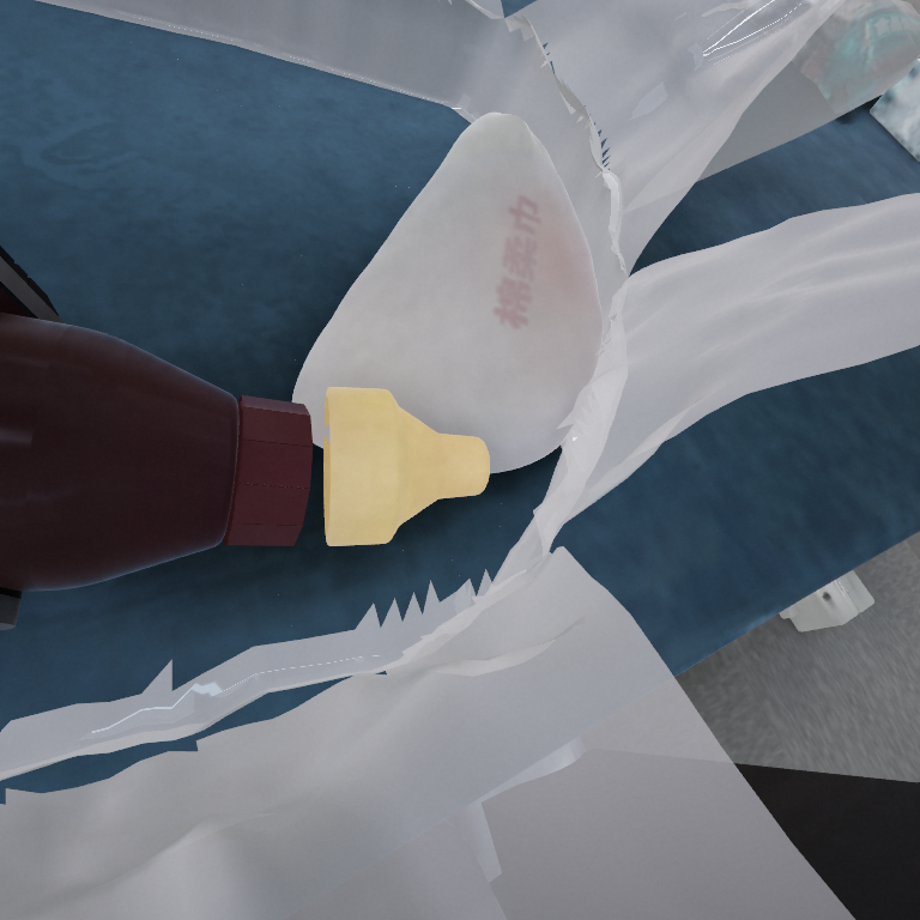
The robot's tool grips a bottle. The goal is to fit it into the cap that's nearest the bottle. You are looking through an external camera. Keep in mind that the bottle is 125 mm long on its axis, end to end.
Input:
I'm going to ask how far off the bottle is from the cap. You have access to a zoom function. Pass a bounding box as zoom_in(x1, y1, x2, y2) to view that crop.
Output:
zoom_in(0, 250, 500, 750)
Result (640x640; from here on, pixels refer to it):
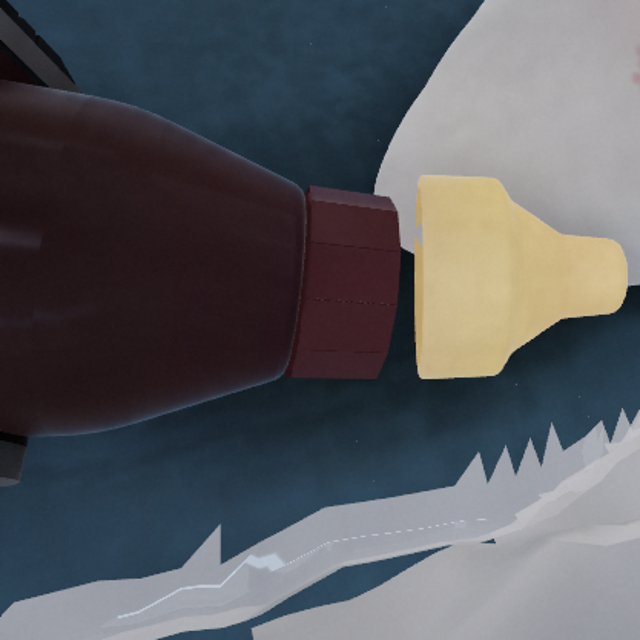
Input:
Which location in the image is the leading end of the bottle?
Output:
(378, 288)
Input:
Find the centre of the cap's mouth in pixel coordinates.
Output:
(418, 276)
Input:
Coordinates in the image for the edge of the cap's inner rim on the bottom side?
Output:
(418, 368)
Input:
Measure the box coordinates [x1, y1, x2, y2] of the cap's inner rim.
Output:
[414, 185, 423, 368]
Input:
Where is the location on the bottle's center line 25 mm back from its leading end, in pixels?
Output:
(239, 277)
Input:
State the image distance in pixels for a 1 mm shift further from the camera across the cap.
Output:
0.2
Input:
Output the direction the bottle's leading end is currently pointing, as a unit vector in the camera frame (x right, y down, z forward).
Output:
[0.87, 0.10, 0.48]
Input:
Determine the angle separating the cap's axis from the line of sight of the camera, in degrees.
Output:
87
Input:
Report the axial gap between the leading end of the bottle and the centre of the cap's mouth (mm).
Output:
8.1
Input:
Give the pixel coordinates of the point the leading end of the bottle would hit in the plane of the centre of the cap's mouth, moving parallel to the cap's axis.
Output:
(419, 288)
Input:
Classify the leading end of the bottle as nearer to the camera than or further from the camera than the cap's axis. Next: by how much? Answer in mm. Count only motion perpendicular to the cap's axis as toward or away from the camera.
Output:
Hard to tell from this view: probably between 19.0 mm nearer and 10.0 mm further. A closer look or another angle would help.
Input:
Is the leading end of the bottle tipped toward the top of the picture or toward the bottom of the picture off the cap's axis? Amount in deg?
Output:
5° down
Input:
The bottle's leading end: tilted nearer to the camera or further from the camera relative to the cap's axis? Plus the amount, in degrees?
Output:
12° further
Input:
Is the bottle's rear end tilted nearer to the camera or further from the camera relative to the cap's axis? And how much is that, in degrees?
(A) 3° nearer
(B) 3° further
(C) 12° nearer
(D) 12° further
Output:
C
